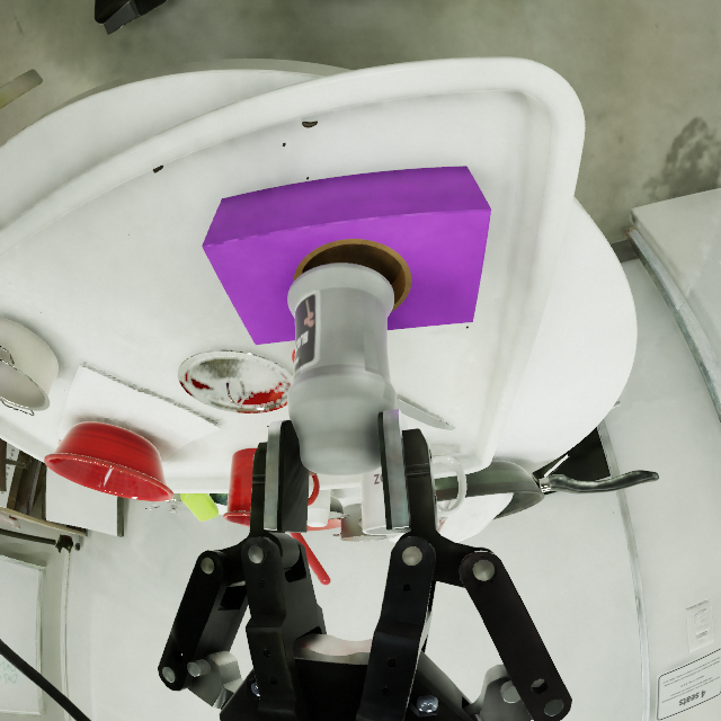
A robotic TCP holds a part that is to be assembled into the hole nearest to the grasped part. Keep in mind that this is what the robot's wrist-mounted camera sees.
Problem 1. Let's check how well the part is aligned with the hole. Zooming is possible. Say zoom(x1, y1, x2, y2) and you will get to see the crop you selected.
zoom(140, 150, 510, 520)
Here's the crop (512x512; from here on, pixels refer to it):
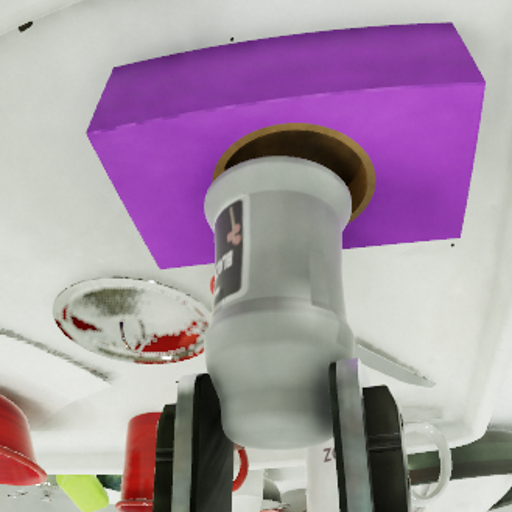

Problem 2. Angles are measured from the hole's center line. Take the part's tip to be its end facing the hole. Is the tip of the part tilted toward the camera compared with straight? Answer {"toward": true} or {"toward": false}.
{"toward": true}

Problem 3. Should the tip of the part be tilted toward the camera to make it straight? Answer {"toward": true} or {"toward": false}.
{"toward": false}

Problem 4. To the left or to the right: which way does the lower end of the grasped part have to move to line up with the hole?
Right

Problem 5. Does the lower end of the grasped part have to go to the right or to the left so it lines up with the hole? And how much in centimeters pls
0.50 cm right
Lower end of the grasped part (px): (278, 204)
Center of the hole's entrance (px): (294, 187)
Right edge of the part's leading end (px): (350, 203)
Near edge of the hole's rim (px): (293, 129)
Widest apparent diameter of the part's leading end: 146 px
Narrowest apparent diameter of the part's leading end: 91 px
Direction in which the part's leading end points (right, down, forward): [-0.03, -0.88, 0.48]
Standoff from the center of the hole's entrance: 0.49 cm
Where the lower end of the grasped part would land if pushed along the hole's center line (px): (277, 193)
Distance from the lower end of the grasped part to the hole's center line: 0.55 cm
